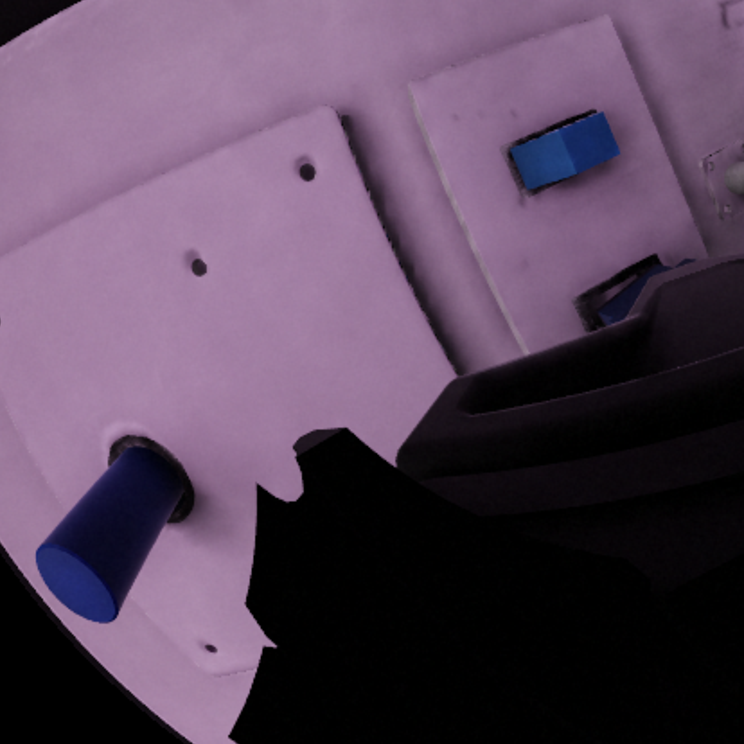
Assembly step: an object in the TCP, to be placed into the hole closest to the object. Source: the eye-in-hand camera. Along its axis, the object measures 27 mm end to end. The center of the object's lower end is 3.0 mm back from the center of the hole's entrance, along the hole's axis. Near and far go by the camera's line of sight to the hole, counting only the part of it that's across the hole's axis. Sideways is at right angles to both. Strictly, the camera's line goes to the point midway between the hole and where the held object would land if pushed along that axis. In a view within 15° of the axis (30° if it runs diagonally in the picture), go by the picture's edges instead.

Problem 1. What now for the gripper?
Swing the object's tail end 2° toward the viewer, pivoting on its leading end. Shift the object 1 mm toward the bottom of the picture. Then slide it straight in.
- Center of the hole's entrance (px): [628, 302]
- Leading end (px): [635, 302]
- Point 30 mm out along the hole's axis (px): [703, 327]
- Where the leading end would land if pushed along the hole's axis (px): [629, 300]
